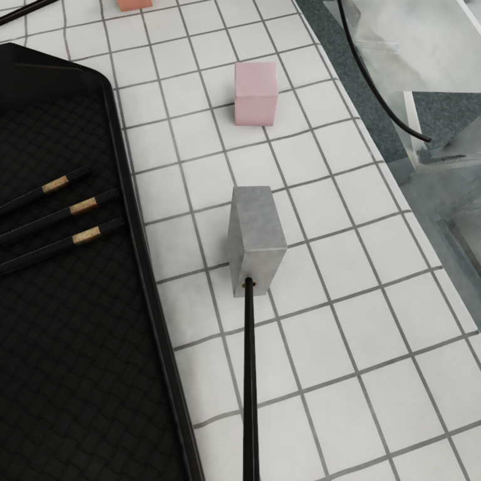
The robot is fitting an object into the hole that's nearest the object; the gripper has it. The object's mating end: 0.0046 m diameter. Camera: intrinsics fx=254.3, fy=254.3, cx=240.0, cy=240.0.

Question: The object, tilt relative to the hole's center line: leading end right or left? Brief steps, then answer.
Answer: Leading end at [248, 278]
50 mm back along its center line: [250, 387]
If it were straight, that would be at [267, 387]
The difference has a component of 17.3 px left
At about 2.45 px/mm, that's 17.3 / 2.45 = 7.1 mm
Its back end leans asin(7.1 / 50) = 8° that way, so its leading end points right
Final answer: Right

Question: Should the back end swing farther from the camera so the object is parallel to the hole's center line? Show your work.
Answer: If it were straight, the object would be seen about 65° from end-on
It's seen about 60° from end-on
Its back end leans 65 - 60 = 5° closer to the camera, so its leading end points farther from the camera
Final answer: Yes

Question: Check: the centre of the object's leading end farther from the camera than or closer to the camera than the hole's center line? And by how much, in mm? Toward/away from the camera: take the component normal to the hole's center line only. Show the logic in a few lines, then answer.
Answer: Leading end at [248, 278], hole at [249, 285]
Gap along the axis ≈ 0.4 mm
Pushed straight in, it lands at [248, 277]
Its miss has a component of 7.2 px closer to the camera
Scale that way ≈ 0.78 px/mm
Offset = 7.2 / 0.78 = 9.2 mm
Final answer: Closer, 9.2 mm
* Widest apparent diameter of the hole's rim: 13 px
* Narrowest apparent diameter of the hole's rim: 5 px
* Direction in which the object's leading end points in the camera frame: [0.01, -0.79, 0.62]
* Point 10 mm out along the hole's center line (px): [252, 302]
